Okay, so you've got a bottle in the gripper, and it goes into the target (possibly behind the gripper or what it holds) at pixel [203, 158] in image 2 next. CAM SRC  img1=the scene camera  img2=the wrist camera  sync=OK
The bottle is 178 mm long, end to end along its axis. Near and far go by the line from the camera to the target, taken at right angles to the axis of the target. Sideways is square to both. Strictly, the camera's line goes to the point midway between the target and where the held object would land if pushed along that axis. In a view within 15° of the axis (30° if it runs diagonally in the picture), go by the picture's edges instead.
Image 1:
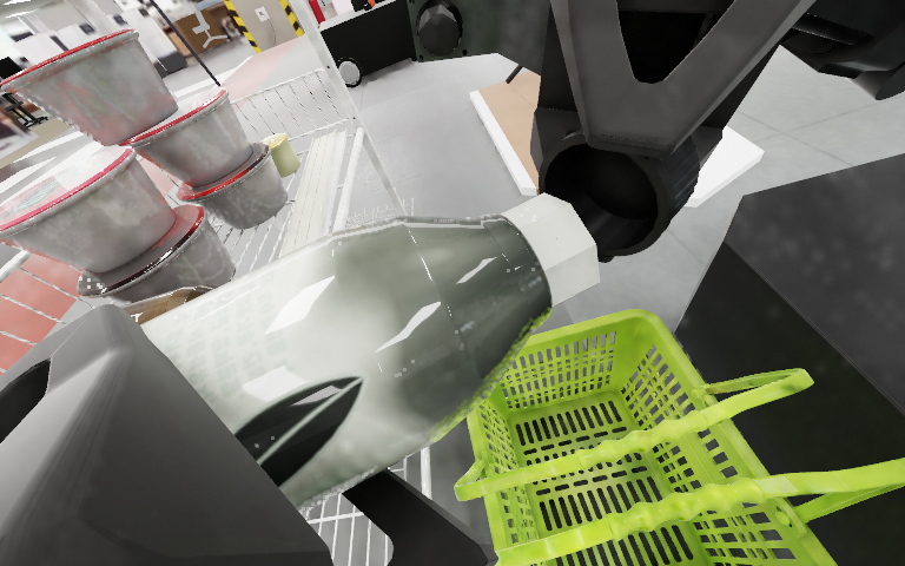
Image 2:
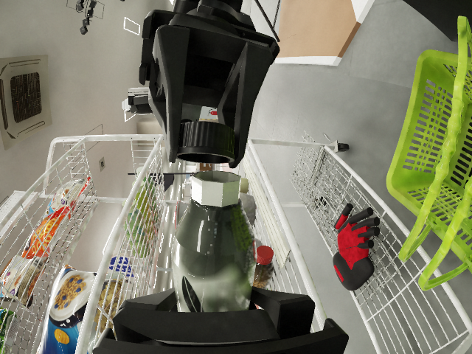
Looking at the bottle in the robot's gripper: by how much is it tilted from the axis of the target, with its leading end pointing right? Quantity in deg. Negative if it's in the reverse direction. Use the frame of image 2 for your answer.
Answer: 0
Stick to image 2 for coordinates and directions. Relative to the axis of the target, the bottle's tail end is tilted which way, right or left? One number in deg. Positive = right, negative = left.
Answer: 0
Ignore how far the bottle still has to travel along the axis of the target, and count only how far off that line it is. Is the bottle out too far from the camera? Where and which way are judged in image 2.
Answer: Yes
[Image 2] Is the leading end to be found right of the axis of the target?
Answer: Yes
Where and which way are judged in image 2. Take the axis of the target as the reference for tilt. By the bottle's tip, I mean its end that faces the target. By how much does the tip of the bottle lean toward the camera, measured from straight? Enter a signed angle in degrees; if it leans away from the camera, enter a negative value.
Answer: 20°
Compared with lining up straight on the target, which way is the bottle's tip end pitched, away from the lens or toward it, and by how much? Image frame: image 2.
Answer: Toward the lens, 20°
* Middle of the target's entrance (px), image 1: (594, 201)
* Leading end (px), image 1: (564, 242)
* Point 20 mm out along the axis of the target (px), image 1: (541, 251)
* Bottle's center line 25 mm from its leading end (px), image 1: (476, 287)
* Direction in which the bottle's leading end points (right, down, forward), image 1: [0.89, -0.45, 0.06]
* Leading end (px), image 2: (217, 175)
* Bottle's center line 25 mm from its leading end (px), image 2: (215, 218)
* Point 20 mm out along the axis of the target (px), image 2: (201, 196)
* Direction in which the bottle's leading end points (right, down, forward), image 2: [0.07, -0.97, -0.25]
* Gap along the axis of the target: 9 mm
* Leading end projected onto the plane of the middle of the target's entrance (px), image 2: (218, 159)
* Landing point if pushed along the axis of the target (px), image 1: (584, 223)
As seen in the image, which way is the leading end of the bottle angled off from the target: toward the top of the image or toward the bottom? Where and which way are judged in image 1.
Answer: bottom
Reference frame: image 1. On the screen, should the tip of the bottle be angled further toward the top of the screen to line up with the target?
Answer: Yes
